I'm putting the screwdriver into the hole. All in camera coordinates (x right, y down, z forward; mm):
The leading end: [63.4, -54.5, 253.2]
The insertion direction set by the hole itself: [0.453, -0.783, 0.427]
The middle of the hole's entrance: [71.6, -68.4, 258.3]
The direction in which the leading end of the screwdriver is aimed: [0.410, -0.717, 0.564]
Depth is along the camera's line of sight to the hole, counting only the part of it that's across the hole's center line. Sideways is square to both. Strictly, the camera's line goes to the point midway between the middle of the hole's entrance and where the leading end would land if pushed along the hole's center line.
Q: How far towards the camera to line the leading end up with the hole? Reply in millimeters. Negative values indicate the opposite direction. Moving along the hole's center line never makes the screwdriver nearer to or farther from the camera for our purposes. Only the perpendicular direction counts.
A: 2.3
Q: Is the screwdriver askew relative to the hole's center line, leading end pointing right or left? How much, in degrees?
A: left, 1 deg
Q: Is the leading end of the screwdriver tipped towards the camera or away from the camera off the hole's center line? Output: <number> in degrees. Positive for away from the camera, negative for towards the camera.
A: 9
